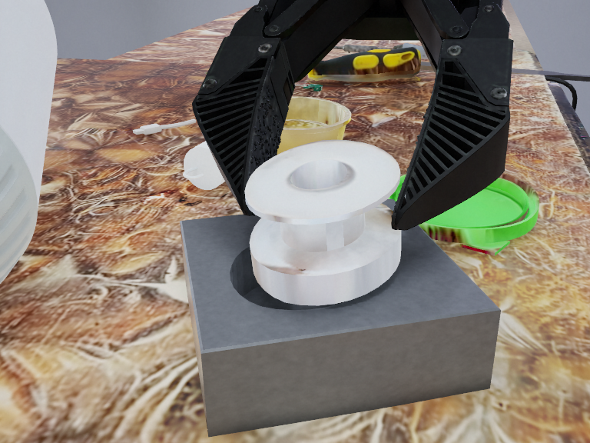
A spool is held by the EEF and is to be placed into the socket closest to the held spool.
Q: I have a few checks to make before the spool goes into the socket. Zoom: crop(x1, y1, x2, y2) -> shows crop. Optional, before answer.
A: crop(150, 103, 490, 443)
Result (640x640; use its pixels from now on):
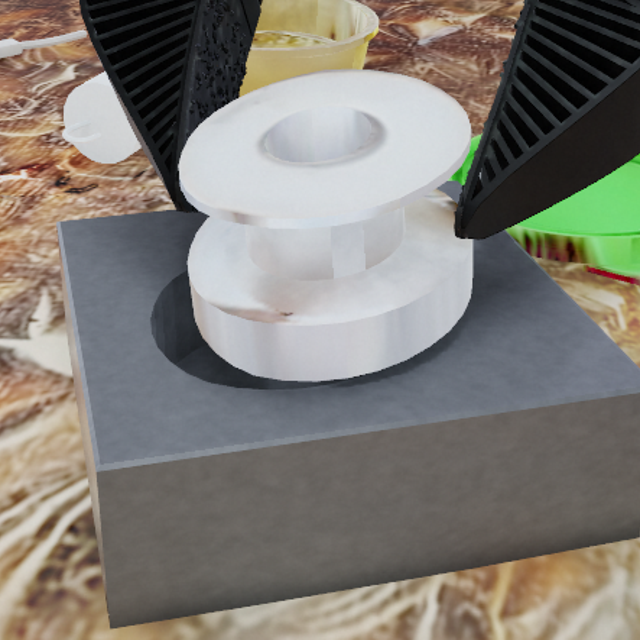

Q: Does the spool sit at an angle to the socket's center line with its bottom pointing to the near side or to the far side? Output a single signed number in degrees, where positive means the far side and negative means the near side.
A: 8

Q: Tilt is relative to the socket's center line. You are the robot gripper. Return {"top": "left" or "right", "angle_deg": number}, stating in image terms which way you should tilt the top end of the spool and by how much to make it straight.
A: {"top": "right", "angle_deg": 4}

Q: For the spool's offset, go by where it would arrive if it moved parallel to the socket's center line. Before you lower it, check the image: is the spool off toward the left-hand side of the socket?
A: No

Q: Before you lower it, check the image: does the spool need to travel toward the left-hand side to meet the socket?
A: Yes
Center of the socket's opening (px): (284, 310)
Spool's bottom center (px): (325, 285)
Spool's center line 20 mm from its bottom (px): (318, 191)
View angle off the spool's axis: 54 degrees
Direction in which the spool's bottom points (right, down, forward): [0.08, 0.84, 0.54]
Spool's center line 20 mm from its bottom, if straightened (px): (325, 183)
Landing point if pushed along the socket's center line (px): (325, 311)
